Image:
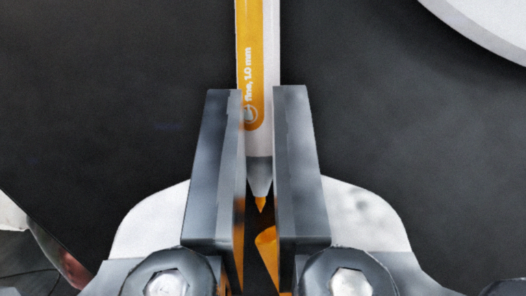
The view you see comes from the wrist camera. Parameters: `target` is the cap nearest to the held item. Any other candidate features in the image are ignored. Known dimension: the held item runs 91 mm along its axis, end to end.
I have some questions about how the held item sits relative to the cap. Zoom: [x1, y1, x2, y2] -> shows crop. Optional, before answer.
[140, 96, 340, 296]
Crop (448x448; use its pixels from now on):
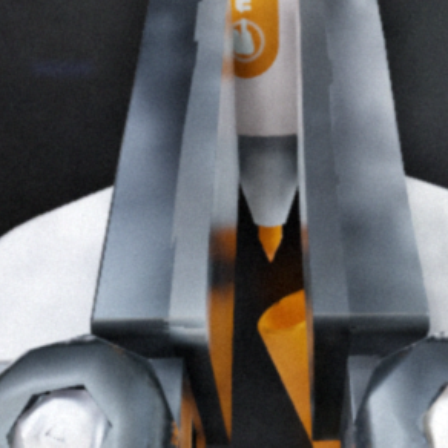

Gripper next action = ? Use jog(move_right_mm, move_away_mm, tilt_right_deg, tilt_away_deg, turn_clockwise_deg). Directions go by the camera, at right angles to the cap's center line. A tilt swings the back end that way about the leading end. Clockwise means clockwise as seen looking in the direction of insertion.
jog(0.4, 3.3, -23, 4, 0)

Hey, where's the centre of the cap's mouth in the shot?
(295, 309)

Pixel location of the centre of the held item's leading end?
(270, 262)

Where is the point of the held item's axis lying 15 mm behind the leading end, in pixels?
(268, 136)

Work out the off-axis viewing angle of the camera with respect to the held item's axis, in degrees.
69

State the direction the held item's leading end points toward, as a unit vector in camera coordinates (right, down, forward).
[0.02, 0.99, 0.17]

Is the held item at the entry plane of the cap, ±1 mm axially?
No

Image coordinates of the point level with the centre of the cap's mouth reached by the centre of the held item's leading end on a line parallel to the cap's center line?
(297, 320)
